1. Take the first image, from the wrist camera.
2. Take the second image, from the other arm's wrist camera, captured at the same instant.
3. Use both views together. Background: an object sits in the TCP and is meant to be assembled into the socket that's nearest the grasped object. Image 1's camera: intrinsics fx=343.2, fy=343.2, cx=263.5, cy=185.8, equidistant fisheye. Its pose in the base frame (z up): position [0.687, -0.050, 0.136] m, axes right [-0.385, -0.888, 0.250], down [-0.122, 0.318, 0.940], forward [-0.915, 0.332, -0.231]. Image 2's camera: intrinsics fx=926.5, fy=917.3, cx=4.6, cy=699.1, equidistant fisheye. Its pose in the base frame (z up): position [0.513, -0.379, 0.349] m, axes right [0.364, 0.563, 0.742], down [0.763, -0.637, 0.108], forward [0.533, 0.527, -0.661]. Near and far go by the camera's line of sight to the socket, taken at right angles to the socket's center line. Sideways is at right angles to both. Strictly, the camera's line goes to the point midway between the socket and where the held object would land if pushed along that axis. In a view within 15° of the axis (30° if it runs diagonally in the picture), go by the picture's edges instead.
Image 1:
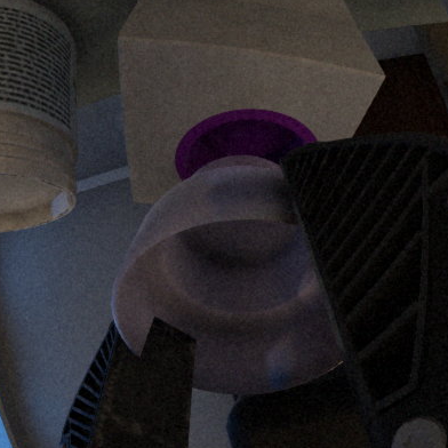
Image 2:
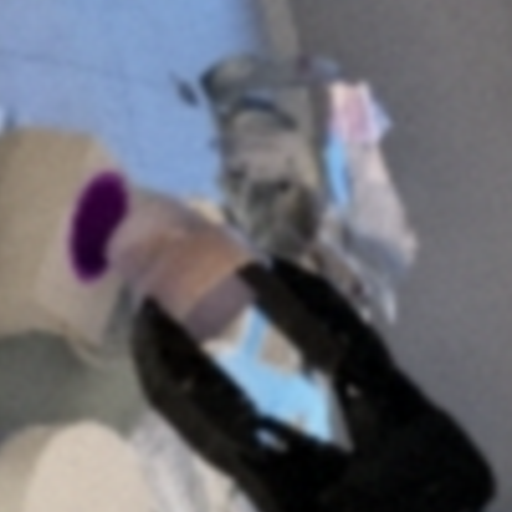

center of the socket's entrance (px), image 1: (248, 165)
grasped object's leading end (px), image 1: (241, 212)
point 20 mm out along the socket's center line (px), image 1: (250, 208)
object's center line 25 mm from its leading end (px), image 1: (242, 253)
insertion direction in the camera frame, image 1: [-0.06, -0.80, 0.59]
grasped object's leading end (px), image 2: (140, 228)
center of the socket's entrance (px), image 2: (99, 227)
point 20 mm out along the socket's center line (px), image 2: (137, 235)
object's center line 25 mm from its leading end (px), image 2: (176, 262)
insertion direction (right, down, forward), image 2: [-0.83, -0.42, 0.38]
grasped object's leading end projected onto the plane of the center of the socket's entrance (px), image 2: (105, 220)
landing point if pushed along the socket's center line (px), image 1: (240, 172)
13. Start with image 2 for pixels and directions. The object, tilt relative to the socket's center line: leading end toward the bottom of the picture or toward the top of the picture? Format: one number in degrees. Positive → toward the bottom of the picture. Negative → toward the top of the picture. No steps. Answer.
-28
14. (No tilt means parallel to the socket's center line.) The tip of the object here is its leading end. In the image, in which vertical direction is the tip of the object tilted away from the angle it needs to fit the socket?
Up
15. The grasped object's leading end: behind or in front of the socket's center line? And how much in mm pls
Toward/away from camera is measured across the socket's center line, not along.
3.7 mm behind
